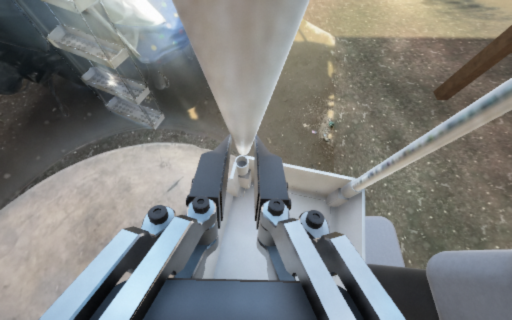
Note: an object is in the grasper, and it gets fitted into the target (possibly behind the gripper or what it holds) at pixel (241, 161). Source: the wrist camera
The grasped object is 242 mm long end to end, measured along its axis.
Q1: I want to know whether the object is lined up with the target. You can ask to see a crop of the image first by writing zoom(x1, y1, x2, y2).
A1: zoom(190, 80, 290, 180)
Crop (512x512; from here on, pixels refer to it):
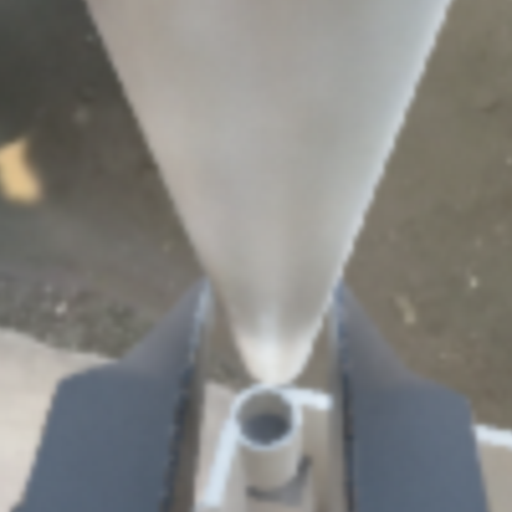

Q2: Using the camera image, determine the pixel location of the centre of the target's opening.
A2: (265, 417)

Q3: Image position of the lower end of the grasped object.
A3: (274, 353)

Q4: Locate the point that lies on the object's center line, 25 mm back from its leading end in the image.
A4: (274, 344)

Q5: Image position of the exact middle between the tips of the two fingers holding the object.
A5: (274, 273)

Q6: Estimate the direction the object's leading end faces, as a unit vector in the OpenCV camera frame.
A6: [-0.06, 0.02, 1.00]

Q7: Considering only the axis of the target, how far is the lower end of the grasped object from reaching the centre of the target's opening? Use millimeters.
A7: Hard to tell from this far: roughly 14 to 43 mm. A closer look would help.

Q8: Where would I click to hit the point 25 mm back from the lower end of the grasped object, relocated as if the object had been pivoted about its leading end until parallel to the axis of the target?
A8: (274, 299)

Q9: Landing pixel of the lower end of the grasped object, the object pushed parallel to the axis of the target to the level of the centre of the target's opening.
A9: (274, 417)

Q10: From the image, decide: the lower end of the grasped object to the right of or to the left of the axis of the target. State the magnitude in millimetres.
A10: 3 mm right

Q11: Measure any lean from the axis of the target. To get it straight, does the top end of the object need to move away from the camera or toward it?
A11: Away

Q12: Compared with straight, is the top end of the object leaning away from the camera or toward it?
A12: Toward
